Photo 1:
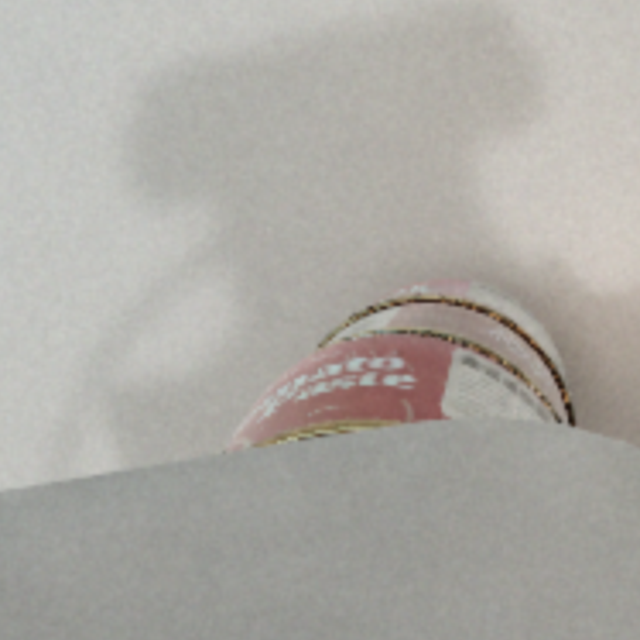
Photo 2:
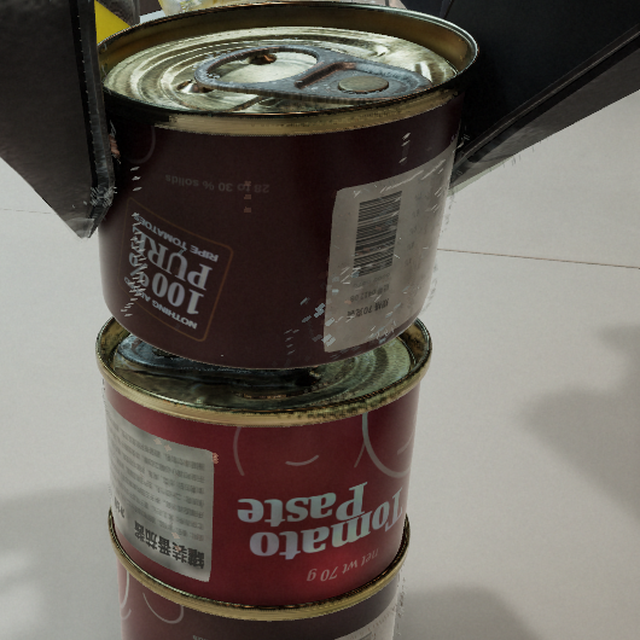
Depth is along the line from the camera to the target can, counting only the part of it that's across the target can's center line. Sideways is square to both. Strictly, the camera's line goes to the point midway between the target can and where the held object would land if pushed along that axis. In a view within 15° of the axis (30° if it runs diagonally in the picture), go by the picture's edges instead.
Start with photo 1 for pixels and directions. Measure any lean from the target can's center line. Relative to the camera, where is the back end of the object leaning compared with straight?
Away from the camera
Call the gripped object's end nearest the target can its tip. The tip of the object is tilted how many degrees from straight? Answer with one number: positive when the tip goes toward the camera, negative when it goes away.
+7.2°
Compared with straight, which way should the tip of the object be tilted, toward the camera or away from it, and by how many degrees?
Away from the camera, 7.2°
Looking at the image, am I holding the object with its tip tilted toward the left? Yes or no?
Yes
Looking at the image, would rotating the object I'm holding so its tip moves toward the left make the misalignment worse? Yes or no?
Yes
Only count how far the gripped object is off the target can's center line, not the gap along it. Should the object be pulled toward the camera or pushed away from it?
pushed
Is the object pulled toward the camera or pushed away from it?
pulled
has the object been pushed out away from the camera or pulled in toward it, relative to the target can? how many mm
pulled in toward the camera, 3.0 mm
